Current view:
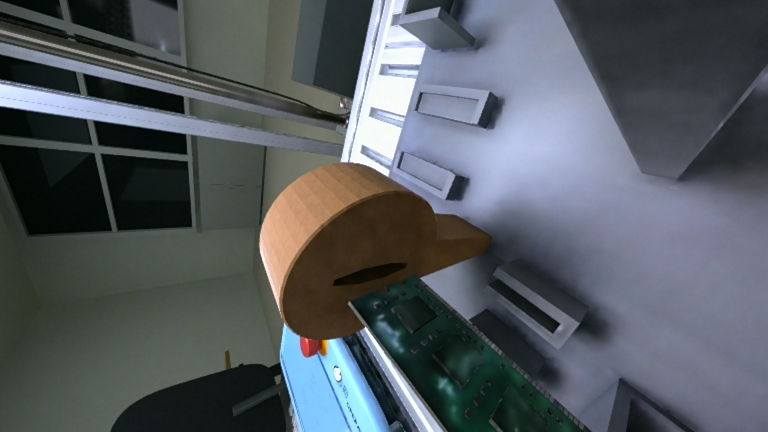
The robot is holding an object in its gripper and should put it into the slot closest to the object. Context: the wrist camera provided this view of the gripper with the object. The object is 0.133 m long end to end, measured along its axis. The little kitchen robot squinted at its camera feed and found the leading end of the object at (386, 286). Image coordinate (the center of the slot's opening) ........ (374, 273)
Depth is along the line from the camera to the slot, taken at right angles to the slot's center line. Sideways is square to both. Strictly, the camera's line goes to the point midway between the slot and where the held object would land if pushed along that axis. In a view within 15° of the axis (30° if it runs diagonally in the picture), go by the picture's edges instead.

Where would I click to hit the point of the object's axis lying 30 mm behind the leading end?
(466, 370)

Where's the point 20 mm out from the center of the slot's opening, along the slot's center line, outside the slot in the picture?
(411, 316)

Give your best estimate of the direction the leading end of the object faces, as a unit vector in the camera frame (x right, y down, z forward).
[-0.63, -0.48, 0.61]

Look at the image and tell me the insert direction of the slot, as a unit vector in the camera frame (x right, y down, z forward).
[-0.57, -0.47, 0.68]

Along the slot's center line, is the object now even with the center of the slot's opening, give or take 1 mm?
no

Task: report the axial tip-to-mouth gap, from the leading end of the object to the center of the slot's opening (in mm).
9 mm

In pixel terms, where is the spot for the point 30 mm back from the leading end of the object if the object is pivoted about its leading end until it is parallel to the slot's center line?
(461, 375)

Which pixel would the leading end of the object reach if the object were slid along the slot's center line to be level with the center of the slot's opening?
(371, 269)

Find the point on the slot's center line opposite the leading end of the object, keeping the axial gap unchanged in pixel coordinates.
(389, 290)

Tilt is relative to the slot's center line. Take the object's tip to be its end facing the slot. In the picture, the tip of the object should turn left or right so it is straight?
right

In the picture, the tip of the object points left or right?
left

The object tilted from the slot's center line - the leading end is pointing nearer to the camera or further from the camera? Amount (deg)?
nearer, 4°

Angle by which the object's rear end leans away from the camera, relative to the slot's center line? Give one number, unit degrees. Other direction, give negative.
4

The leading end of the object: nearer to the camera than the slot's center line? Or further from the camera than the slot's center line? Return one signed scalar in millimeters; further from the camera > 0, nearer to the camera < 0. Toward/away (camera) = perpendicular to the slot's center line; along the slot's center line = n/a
-3

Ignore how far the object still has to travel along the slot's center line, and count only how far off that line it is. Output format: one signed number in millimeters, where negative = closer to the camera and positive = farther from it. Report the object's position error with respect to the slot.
-3
